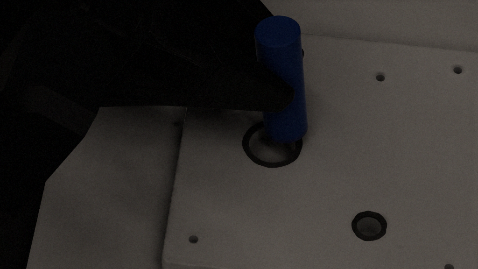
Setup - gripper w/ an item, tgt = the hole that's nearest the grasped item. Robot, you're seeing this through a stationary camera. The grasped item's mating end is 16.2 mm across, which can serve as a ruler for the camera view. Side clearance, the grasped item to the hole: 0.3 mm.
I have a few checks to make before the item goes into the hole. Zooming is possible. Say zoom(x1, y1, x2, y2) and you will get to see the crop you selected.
zoom(180, 10, 390, 220)
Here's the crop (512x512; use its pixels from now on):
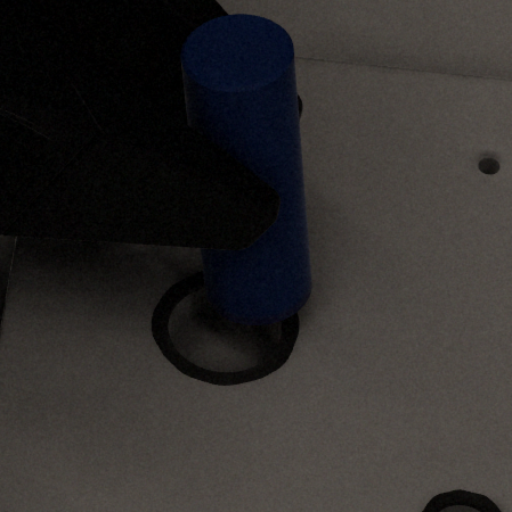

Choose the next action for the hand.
Tilt the item's back end 7.3° to the right and 5.4° nearer to the camera, pivoting on its leading end. Move the item 4.6 mm to the left and 5.8 mm nearer to the camera. Then guide it straight in.
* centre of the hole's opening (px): (224, 326)
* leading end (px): (258, 288)
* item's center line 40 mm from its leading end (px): (241, 97)
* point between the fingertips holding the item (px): (274, 175)
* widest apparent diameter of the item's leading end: 107 px
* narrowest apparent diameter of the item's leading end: 77 px
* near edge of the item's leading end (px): (254, 327)
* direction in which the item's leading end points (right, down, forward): [0.08, 0.69, 0.72]
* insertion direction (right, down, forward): [-0.04, 0.61, 0.79]
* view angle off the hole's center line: 37.3°
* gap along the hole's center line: 2.5 mm
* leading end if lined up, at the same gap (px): (225, 316)
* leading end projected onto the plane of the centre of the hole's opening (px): (257, 298)
